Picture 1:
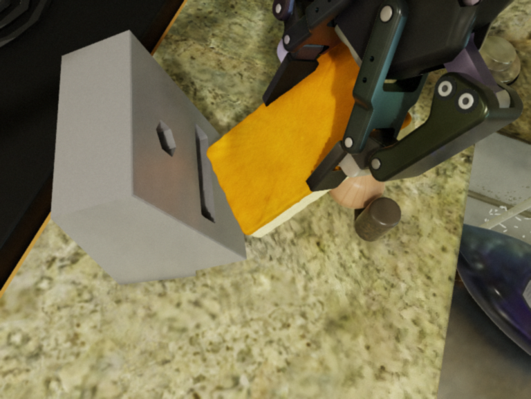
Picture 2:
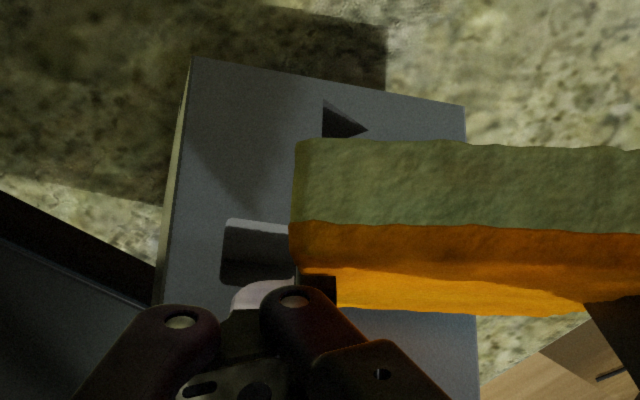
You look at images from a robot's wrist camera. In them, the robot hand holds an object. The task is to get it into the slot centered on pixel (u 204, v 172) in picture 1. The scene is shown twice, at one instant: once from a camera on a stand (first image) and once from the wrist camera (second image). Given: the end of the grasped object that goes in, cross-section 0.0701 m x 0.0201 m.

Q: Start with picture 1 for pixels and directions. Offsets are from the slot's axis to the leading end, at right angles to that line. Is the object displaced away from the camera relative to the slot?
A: No
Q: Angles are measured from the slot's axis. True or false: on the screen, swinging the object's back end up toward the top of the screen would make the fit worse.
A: True
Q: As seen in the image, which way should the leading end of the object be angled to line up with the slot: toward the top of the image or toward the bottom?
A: top
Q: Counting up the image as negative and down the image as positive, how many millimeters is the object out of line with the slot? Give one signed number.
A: +19.0 mm
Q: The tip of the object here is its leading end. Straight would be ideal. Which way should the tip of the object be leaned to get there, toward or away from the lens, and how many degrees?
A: Toward the lens, 4°
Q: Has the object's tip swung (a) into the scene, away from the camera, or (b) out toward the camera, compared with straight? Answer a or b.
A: a
